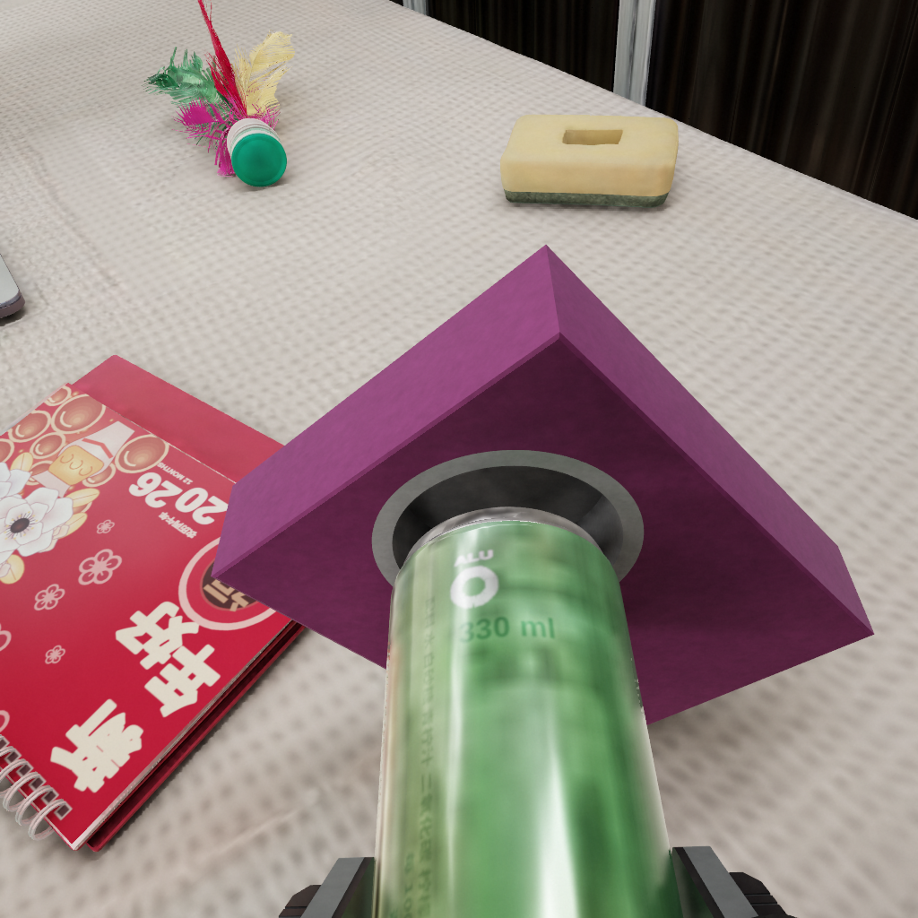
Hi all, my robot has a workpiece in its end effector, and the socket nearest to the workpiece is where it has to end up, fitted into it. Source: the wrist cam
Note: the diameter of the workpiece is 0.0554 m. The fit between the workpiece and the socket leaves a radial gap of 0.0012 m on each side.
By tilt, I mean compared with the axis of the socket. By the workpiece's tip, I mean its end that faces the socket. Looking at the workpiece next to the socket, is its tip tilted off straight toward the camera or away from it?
Its tip is tilted off away from the camera.
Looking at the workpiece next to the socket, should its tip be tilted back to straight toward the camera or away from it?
Its tip should be tilted back toward the camera.
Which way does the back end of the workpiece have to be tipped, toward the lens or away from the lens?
Away from the lens
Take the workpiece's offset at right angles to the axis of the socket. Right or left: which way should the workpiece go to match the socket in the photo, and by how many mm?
Right, 1.4 mm
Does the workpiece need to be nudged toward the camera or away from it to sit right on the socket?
Toward it
